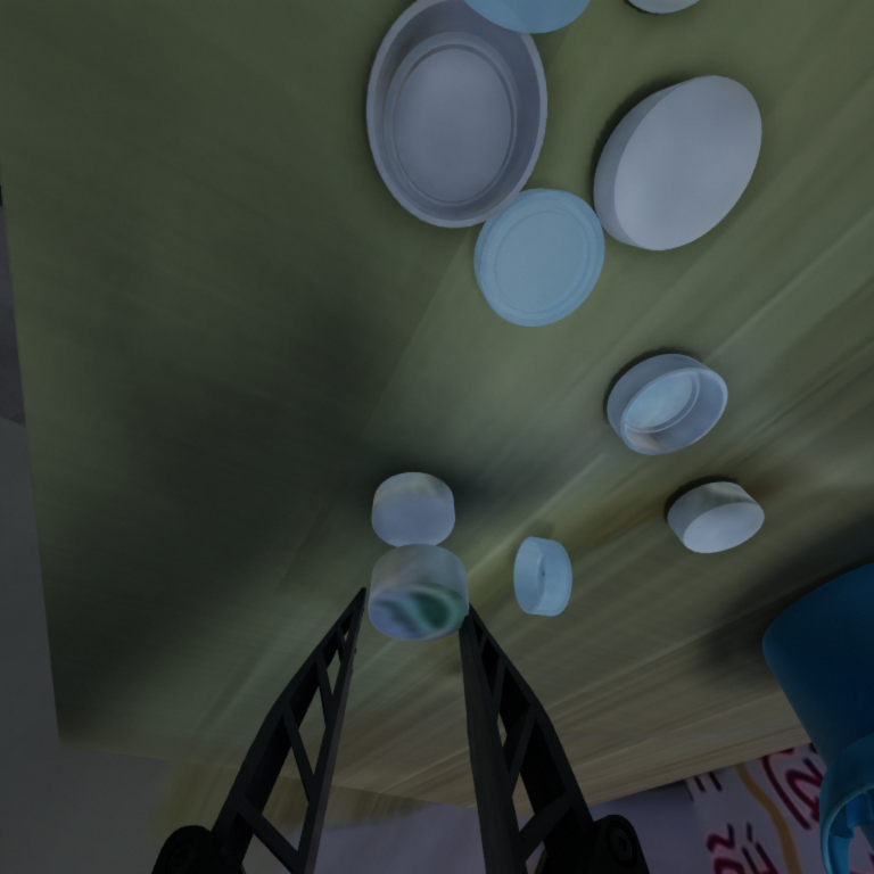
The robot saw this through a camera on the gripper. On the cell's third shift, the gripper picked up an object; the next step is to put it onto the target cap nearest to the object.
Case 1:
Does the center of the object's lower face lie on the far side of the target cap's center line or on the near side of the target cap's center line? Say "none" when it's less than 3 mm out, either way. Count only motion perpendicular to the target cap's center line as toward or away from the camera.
none
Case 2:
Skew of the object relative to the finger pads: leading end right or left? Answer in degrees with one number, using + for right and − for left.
+1
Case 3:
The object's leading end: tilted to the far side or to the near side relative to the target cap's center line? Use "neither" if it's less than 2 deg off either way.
far side
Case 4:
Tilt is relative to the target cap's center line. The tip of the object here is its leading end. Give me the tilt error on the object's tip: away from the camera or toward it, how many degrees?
Away from the camera, 4°
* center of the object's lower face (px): [419, 575]
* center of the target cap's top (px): [413, 524]
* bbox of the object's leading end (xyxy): [372, 542, 465, 604]
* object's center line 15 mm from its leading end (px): [418, 615]
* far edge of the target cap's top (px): [412, 550]
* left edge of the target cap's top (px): [370, 523]
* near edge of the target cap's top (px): [413, 493]
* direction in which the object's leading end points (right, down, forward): [-0.03, -0.51, 0.86]
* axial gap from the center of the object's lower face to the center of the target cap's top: 23.4 mm
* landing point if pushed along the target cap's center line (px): [420, 524]
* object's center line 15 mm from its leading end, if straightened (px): [418, 617]
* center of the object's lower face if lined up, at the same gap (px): [411, 575]
